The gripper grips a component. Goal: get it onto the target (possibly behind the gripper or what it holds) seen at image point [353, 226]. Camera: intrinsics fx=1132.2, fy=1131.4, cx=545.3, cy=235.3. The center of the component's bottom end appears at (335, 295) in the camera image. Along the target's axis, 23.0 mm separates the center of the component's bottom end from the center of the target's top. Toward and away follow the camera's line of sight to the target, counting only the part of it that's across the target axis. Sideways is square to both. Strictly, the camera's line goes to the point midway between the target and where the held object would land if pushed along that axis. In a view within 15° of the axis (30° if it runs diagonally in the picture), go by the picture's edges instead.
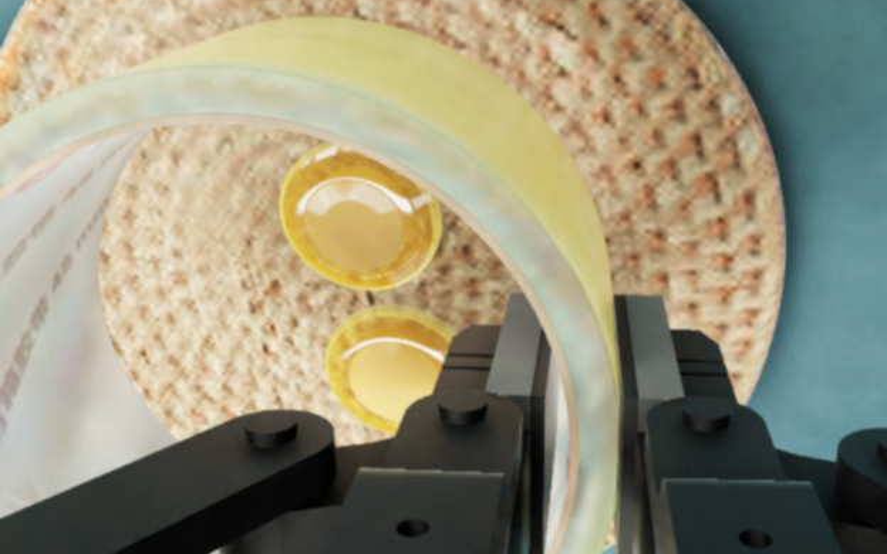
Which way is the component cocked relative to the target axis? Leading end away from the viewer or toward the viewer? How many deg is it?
Away, 14 deg
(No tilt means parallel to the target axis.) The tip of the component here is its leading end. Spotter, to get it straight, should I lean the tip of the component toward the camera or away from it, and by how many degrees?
Toward the camera, 14°
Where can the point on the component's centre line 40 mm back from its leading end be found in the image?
(270, 399)
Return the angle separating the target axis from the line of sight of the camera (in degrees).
33 deg
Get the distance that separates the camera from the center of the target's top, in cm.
20.7 cm
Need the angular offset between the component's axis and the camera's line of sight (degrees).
23 deg
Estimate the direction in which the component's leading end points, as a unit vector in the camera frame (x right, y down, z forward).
[0.03, -0.29, 0.96]
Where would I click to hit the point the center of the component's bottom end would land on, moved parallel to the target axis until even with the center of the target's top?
(375, 229)
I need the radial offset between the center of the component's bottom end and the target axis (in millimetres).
4.1 mm
